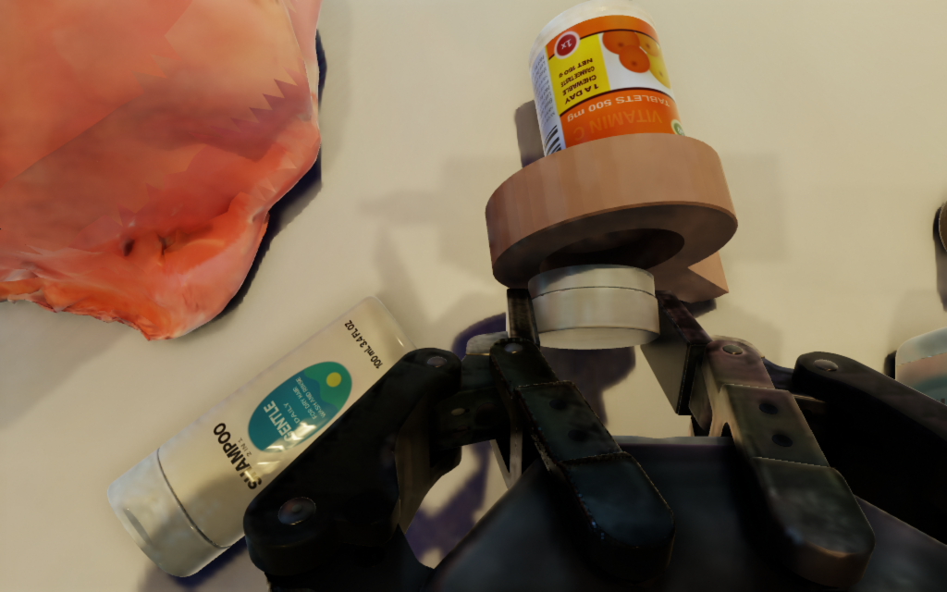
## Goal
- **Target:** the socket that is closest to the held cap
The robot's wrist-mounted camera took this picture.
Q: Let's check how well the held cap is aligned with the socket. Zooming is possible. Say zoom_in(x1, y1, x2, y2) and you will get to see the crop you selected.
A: zoom_in(420, 70, 780, 430)
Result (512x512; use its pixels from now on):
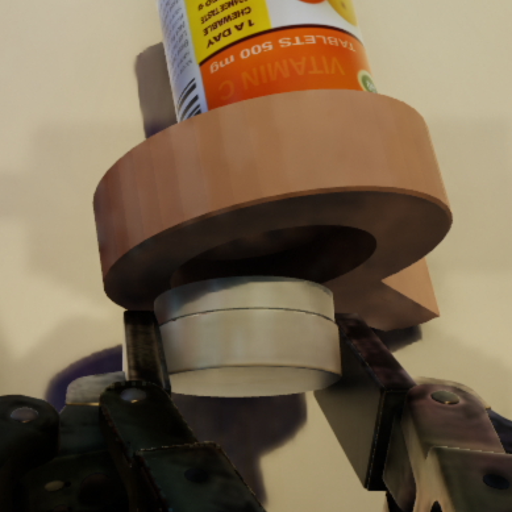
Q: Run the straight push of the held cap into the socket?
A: No. Swing the held cap's tail end 8° right, pivoting on its leading end. Shift the held cap 7 mm right and 4 mm towards the camera. Then guide it straight in.
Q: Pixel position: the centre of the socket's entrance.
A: (270, 267)
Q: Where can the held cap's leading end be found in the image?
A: (241, 302)
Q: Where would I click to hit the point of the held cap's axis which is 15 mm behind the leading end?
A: (244, 370)
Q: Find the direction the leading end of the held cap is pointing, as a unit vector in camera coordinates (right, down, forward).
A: [0.01, -0.97, 0.25]
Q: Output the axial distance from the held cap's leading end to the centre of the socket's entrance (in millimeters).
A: 5 mm
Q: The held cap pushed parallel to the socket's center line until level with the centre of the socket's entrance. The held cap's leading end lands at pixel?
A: (237, 279)
